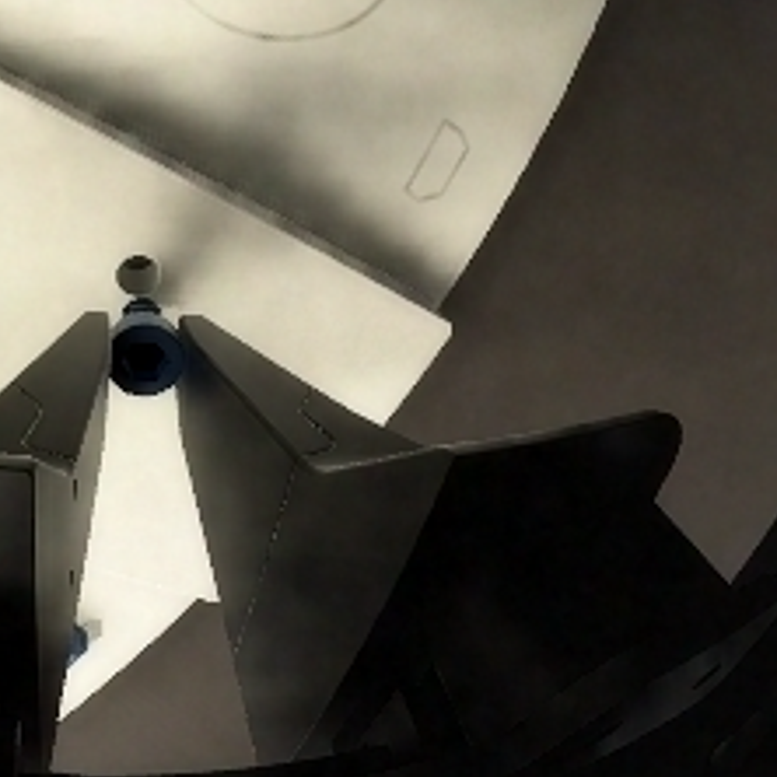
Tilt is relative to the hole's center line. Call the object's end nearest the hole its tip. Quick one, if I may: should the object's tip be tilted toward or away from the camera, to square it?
Toward
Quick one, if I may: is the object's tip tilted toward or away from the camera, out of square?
Away
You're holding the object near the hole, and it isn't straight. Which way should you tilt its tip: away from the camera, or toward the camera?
toward
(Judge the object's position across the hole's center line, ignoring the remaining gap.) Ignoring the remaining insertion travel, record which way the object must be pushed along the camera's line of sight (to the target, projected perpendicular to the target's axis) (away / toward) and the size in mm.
Toward, 7 mm
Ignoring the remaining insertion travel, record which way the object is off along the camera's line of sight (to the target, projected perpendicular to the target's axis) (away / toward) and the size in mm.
Away, 7 mm
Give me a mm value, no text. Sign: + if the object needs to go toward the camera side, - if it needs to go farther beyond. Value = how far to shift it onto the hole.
7
